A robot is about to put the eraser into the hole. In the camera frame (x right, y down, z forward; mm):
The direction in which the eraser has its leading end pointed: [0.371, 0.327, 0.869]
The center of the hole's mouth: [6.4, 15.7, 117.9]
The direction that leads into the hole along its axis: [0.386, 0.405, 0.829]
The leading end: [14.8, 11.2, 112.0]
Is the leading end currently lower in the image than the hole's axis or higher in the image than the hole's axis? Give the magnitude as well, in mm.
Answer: higher, 1 mm

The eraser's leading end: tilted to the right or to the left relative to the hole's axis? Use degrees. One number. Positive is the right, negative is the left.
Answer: -1

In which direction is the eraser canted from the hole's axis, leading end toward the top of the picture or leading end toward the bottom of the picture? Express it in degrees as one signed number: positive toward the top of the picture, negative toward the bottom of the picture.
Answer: 5

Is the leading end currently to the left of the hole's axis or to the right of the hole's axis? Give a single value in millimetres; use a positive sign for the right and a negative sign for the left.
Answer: 10
